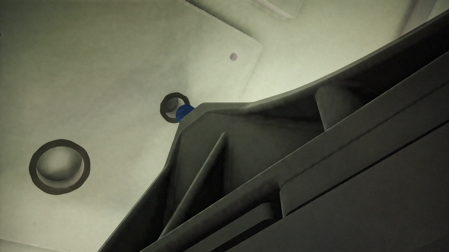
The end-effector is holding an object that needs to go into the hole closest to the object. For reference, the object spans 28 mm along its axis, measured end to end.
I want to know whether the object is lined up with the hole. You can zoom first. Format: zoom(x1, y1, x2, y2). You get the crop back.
zoom(120, 60, 220, 160)
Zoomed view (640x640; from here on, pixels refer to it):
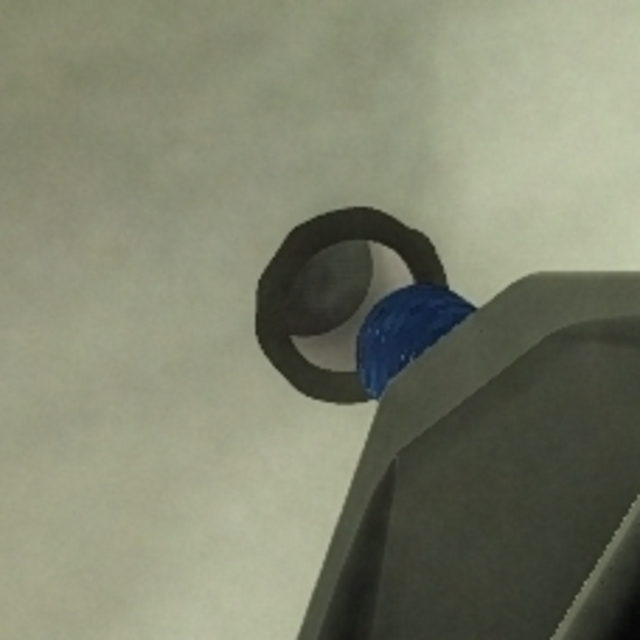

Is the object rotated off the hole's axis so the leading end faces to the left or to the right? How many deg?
Right, 1°

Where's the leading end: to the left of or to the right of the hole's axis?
Right

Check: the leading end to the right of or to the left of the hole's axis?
Right

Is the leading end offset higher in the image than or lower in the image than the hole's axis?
Lower

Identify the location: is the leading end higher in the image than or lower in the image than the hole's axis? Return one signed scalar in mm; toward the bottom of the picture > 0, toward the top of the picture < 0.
1.4
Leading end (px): (416, 346)
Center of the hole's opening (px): (354, 308)
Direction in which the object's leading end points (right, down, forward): [-0.39, -0.27, 0.88]
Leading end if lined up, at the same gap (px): (379, 328)
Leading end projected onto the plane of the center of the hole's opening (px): (389, 325)
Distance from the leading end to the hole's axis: 2.7 mm
